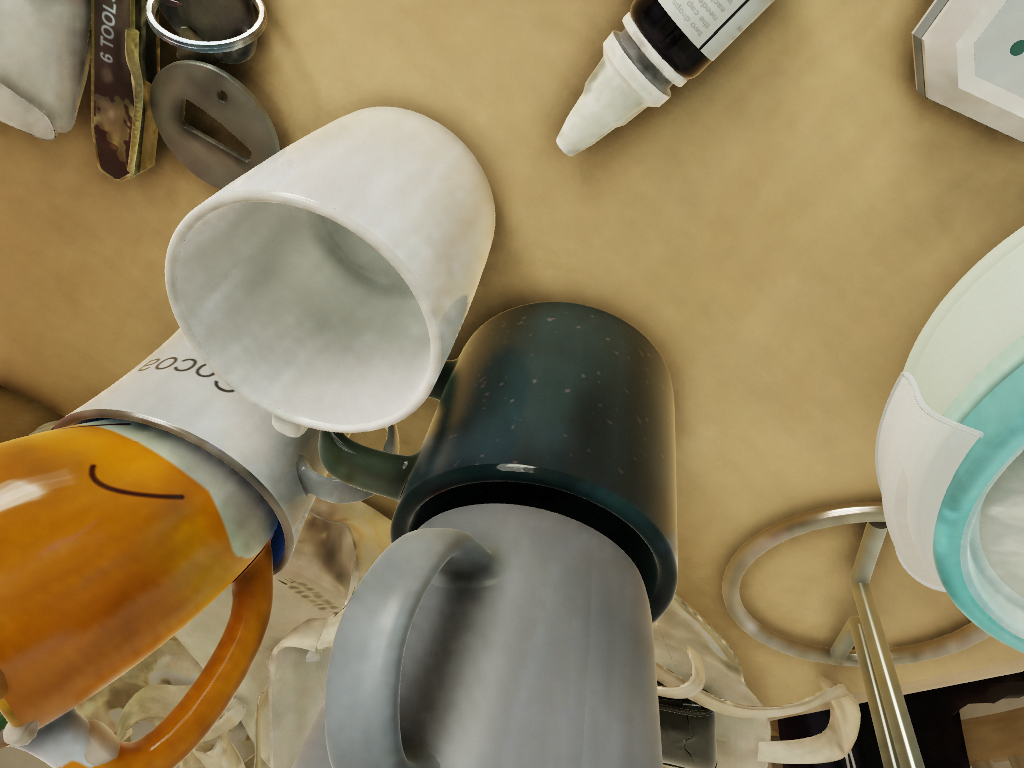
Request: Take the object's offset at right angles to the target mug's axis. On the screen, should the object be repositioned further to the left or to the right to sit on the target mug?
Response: It should be repositioned further to the right.
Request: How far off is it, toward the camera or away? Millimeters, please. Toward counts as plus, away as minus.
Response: +5.5 mm
